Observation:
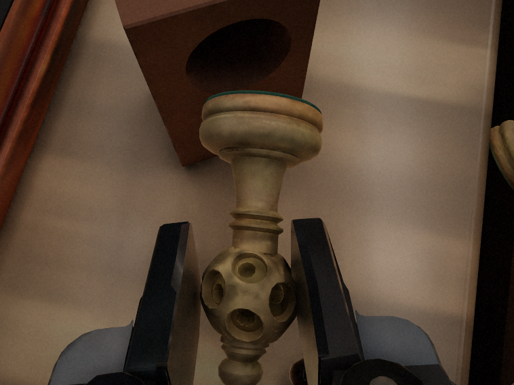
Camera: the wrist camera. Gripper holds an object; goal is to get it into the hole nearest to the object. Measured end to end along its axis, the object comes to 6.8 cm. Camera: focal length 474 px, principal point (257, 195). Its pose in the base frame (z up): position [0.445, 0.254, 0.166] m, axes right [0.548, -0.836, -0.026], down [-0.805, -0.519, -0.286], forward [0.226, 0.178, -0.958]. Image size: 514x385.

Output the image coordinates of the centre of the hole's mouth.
(238, 59)
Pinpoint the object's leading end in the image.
(263, 110)
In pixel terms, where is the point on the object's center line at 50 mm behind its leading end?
(244, 333)
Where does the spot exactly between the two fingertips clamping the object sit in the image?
(245, 256)
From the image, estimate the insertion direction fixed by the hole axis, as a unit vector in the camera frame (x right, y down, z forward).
[-0.33, -0.90, 0.28]
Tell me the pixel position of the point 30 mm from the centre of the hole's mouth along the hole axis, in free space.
(278, 162)
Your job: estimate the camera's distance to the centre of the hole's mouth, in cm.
12.7 cm
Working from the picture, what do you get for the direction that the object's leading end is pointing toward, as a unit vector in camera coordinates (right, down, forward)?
[0.08, -0.99, 0.12]
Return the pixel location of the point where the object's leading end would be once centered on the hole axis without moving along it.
(264, 125)
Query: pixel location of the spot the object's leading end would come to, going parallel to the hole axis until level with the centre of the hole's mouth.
(236, 40)
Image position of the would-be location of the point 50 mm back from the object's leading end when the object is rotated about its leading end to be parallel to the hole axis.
(345, 323)
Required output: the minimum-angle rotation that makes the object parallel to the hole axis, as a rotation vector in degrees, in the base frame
[-8, 6, 24]
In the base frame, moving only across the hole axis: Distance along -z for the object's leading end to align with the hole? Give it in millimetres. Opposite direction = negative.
8
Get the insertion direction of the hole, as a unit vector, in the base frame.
[0.61, 0.79, 0.00]
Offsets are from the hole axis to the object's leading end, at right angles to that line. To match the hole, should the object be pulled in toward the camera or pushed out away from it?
Pushed out
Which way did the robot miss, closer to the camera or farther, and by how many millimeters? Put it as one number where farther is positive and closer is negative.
-8 mm
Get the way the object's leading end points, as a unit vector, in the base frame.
[0.87, 0.47, 0.16]
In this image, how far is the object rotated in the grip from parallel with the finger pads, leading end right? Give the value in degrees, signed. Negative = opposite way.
8
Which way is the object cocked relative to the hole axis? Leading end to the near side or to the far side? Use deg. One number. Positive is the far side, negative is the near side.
-7
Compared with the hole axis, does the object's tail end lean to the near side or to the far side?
Far side
